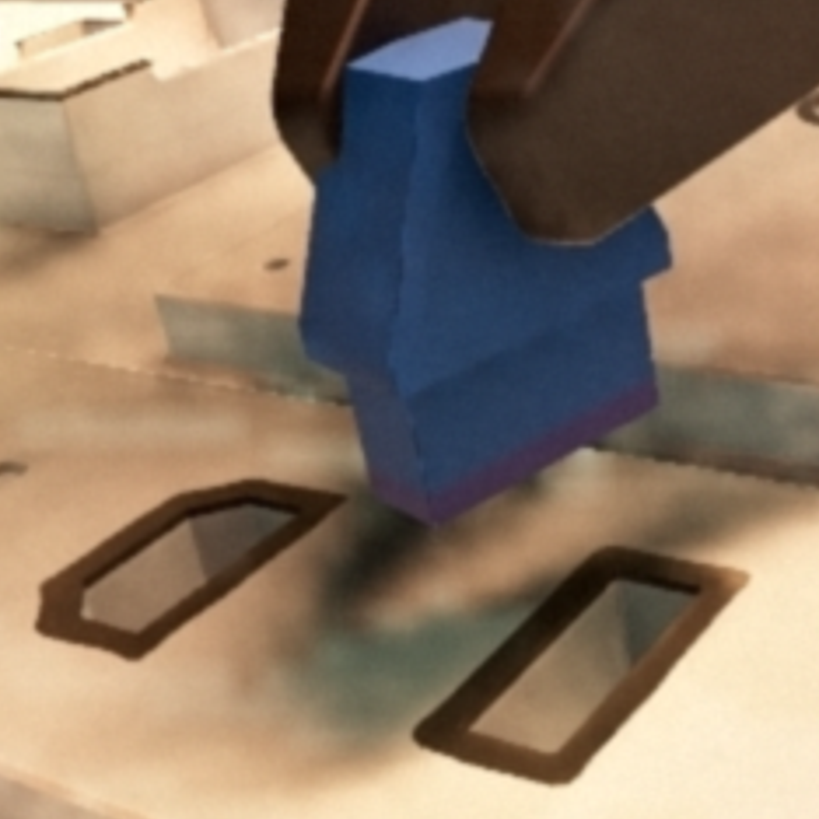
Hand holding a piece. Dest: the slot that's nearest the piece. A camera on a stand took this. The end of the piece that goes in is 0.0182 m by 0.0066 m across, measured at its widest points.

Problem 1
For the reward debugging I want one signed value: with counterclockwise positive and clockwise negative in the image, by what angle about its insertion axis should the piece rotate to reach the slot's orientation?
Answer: 17°
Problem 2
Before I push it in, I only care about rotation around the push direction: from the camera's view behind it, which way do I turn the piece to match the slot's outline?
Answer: Counterclockwise
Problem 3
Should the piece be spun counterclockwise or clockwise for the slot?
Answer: Counterclockwise
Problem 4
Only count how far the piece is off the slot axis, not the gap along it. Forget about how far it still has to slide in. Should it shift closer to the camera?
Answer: Yes
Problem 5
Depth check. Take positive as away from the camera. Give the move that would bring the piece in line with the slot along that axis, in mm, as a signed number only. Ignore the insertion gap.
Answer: -2
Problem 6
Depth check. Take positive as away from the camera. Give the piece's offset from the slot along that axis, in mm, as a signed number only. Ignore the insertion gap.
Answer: +2
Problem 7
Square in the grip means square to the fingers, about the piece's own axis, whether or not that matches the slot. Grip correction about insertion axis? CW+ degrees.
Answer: -20°
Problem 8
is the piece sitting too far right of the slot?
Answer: no
